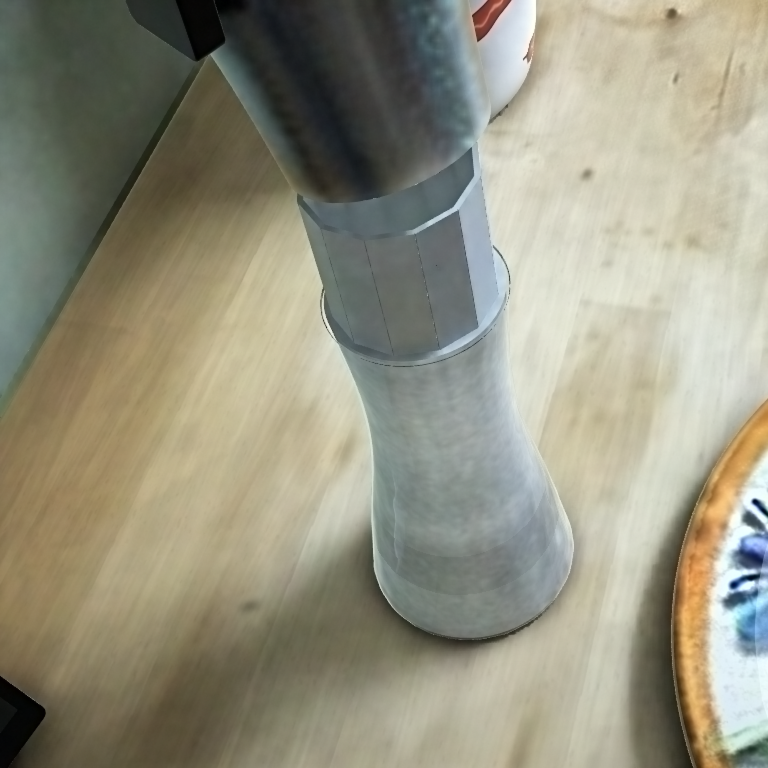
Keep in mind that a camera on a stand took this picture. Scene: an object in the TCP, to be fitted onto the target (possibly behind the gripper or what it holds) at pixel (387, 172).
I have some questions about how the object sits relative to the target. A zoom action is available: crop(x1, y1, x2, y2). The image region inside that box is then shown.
crop(180, 0, 550, 370)
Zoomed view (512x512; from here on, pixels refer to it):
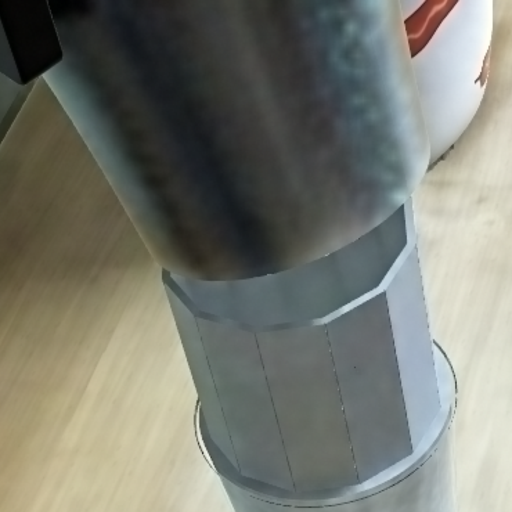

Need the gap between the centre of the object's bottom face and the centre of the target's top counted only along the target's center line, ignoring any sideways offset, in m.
0.0073 m

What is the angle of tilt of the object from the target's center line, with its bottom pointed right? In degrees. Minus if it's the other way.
+8

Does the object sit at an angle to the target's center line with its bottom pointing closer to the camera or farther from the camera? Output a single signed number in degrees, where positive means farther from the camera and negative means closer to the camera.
-12

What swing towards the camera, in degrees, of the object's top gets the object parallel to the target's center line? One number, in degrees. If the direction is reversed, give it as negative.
+12

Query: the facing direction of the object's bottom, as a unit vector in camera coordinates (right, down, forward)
[0.33, 0.72, 0.61]

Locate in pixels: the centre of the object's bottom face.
[286, 190]

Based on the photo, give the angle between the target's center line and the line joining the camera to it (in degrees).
48°

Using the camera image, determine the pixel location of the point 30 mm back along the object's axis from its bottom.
[220, 21]

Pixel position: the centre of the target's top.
[286, 238]

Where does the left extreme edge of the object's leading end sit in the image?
[146, 242]

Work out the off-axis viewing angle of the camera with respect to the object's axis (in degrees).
62°

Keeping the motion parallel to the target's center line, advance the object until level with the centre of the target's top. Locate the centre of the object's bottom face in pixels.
[293, 225]

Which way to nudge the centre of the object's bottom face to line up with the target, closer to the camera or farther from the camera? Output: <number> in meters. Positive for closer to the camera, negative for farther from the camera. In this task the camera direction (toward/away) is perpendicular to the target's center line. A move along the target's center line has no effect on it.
+0.0027

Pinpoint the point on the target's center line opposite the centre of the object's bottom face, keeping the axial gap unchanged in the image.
[279, 204]
